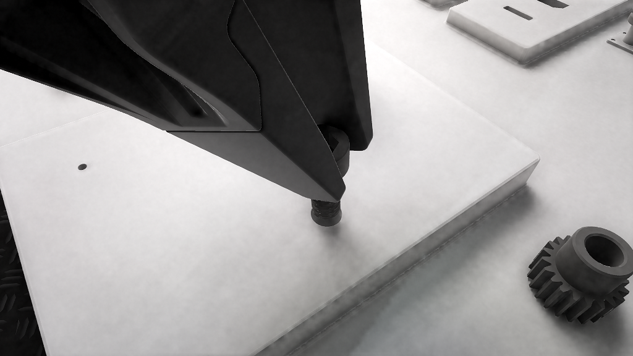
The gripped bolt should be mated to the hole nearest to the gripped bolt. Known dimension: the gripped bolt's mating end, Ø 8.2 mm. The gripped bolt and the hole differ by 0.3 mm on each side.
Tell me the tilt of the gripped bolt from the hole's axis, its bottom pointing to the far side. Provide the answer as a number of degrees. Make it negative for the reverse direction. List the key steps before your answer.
If it were straight, the gripped bolt would be seen about 38° from end-on
It's seen about 32° from end-on
Its top leans 38 - 32 = 6° to the near side, so its bottom points to the far side
So: +6
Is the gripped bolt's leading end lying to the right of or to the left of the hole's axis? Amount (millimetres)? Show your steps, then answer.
Bottom at (326, 207), hole at (326, 213)
Gap along the axis ≈ 2.8 mm
Pushed straight in, it lands at (325, 213)
Its miss has a component of 0.9 px left
Scale that way ≈ 3.42 px/mm
Offset = 0.9 / 3.42 = 0.3 mm
So: 0.3 mm left
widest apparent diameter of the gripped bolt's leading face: 28 px
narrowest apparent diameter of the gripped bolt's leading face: 24 px
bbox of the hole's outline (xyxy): [311, 201, 342, 226]
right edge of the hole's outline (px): (342, 214)
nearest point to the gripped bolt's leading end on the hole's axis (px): (327, 207)
